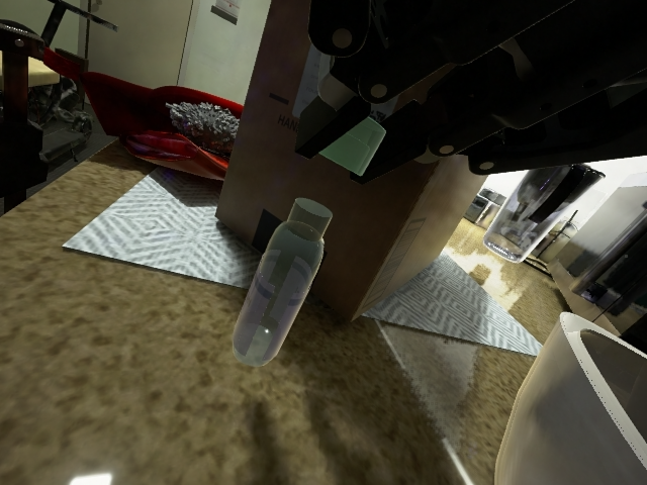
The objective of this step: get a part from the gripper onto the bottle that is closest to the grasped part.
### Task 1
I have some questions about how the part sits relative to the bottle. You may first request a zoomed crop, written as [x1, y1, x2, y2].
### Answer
[250, 80, 420, 250]
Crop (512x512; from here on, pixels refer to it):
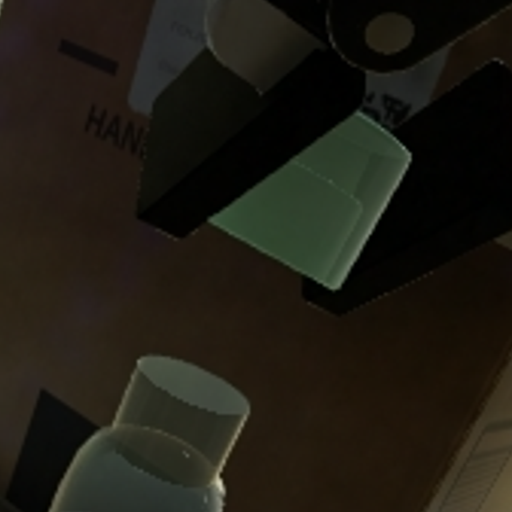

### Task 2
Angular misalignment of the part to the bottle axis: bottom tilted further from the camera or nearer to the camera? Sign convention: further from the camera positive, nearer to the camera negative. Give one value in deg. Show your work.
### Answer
If it were straight, the part would be seen about 82° from end-on
It's seen about 90° from end-on
Its top leans 90 - 82 = 8° further from the camera, so its bottom points nearer to the camera
Final answer: -8

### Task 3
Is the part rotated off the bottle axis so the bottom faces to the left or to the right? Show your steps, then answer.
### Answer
Bottom at (263, 251)
10 mm back along its center line: (297, 186)
If it were straight, that would be at (293, 184)
The difference has a component of 4.4 px to the right
At about 7.11 px/mm, that's 4.4 / 7.11 = 0.6 mm
Its top leans asin(0.6 / 10) = 3° that way, so its bottom points to the left
Final answer: left

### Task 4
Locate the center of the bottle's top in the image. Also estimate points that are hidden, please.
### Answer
(194, 384)

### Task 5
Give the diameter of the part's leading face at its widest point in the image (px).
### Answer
169 px

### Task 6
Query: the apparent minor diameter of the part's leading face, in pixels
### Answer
2 px

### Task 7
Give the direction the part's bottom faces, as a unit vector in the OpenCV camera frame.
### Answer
[-0.47, 0.85, 0.26]

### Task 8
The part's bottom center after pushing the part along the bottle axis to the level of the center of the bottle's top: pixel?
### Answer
(201, 389)

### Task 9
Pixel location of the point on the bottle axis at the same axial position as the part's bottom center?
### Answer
(255, 246)
